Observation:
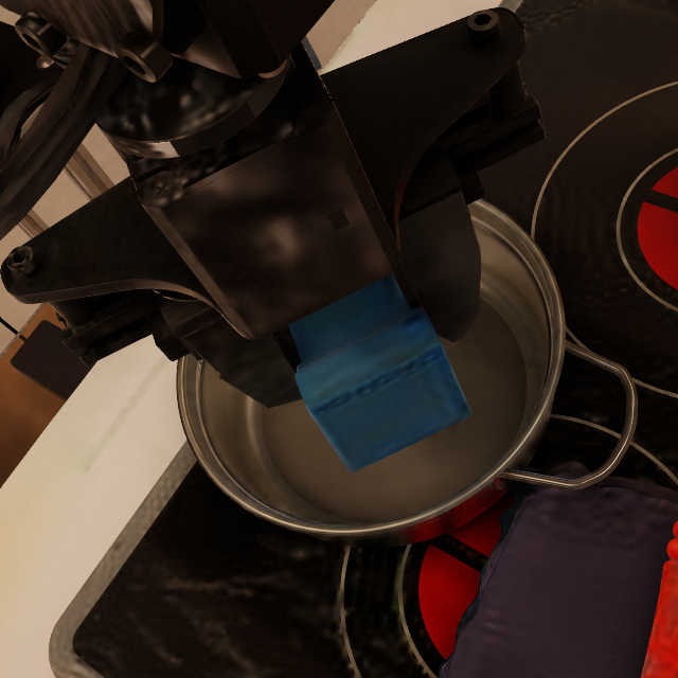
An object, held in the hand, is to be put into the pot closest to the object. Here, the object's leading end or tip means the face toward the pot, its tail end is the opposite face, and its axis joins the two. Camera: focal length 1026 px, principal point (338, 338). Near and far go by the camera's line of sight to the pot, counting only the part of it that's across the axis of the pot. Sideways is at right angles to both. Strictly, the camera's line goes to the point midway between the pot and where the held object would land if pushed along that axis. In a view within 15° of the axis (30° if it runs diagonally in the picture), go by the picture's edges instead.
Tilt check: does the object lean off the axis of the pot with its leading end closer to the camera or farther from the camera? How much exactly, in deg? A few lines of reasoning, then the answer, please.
If it were straight, the object would be seen about 33° from end-on
It's seen about 39° from end-on
Its tail end leans 39 - 33 = 6° farther from the camera, so its leading end points closer to the camera
Final answer: Closer, 6 degrees
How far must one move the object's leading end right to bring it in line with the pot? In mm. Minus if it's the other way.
-0.8
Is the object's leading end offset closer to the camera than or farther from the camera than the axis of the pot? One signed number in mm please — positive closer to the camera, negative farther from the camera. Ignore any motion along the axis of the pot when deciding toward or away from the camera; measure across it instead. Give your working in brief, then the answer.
Leading end at (366, 344), pot at (360, 341)
Gap along the axis ≈ 13.2 mm
Pushed straight in, it lands at (380, 369)
Its miss has a component of 35.0 px closer to the camera
Scale that way ≈ 3.44 px/mm
Offset = 35.0 / 3.44 = 10.2 mm
Final answer: 10.2
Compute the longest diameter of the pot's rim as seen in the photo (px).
383 px
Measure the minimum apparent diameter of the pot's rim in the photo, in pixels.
322 px
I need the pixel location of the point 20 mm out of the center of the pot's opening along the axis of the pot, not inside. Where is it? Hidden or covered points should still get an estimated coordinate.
(337, 300)
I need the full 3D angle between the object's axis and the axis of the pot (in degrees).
6 degrees
